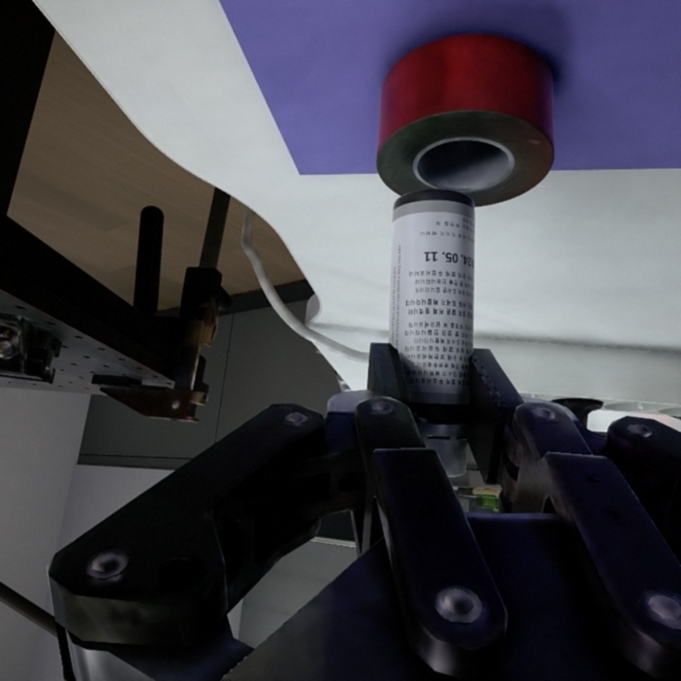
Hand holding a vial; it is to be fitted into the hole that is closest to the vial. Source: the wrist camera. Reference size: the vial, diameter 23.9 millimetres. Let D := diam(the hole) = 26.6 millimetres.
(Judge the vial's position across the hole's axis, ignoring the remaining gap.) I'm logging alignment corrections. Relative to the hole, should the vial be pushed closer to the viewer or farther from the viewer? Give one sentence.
It should be pushed farther from the viewer.

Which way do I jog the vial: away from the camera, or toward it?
away

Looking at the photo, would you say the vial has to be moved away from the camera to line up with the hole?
Yes

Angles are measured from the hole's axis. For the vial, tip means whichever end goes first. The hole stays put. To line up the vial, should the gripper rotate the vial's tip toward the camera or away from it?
Rotate the tip 9° away from the camera.

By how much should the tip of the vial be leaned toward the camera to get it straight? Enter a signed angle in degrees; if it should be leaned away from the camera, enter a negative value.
-9°

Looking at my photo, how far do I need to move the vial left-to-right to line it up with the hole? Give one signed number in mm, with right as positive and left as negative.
+8 mm
